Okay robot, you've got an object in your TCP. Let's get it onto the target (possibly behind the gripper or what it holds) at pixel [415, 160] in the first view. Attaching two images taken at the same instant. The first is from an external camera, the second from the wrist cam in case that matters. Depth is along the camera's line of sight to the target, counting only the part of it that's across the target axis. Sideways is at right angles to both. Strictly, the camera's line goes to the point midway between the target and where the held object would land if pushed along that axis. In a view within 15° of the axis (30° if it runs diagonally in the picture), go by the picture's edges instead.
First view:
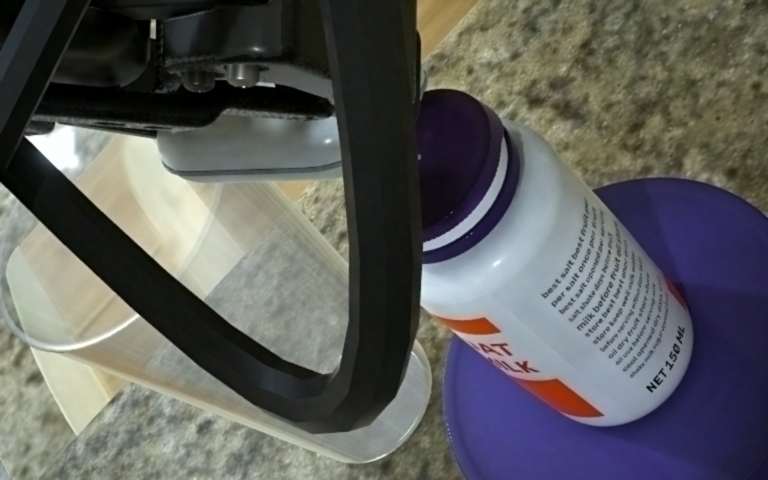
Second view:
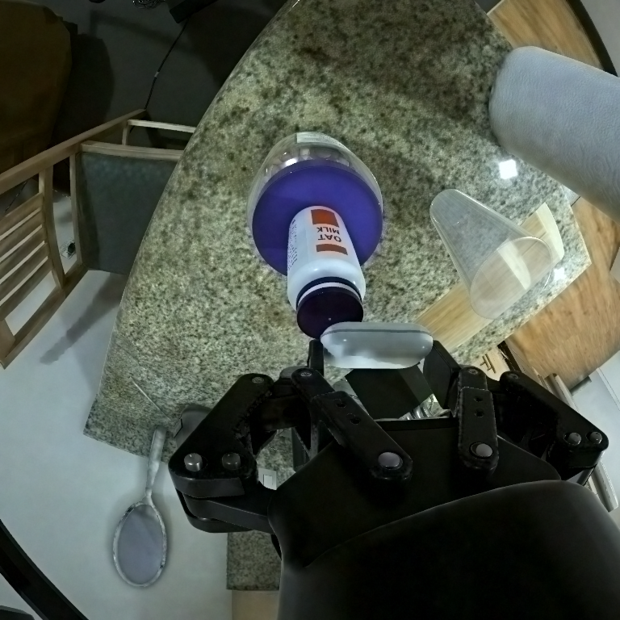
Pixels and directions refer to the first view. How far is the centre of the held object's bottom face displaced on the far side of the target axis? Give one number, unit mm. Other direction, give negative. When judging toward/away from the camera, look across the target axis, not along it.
18.4
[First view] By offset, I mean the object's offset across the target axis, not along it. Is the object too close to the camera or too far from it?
Too far
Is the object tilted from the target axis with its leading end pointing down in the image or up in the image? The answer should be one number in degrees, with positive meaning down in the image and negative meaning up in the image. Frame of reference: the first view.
24
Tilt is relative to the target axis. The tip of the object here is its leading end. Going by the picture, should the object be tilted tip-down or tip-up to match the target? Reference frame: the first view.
tip-up
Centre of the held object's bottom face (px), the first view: (303, 143)
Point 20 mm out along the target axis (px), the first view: (367, 114)
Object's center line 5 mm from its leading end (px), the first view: (296, 124)
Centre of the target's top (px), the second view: (330, 318)
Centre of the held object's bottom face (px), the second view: (374, 330)
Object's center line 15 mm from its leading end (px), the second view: (375, 357)
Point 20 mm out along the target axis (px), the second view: (334, 344)
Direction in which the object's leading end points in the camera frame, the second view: [0.04, -0.93, 0.37]
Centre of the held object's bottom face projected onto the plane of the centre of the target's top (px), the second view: (370, 315)
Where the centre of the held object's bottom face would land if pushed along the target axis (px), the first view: (333, 169)
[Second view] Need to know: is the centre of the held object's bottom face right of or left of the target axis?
Right
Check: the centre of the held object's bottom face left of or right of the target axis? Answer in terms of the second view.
Right
